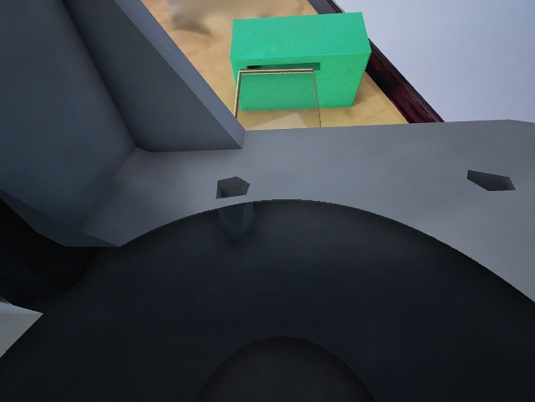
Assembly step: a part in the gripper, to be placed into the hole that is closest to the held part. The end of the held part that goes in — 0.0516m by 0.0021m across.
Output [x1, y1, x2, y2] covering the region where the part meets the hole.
[190, 0, 360, 170]
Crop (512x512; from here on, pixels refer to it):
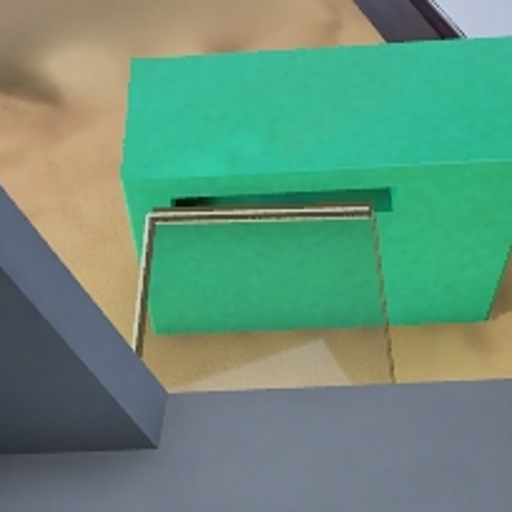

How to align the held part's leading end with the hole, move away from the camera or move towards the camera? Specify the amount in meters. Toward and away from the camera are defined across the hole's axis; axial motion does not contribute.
away, 0.0131 m

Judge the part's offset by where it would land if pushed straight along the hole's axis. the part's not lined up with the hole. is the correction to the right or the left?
to the right
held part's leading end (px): [260, 207]
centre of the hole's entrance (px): [282, 205]
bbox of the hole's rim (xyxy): [170, 186, 397, 222]
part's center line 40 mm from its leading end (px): [261, 338]
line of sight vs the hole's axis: 38°
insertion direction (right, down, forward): [0.00, -0.92, 0.39]
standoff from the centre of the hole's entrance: 0.0169 m
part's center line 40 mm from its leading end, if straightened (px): [262, 344]
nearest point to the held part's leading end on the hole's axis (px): [284, 254]
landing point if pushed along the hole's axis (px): [259, 156]
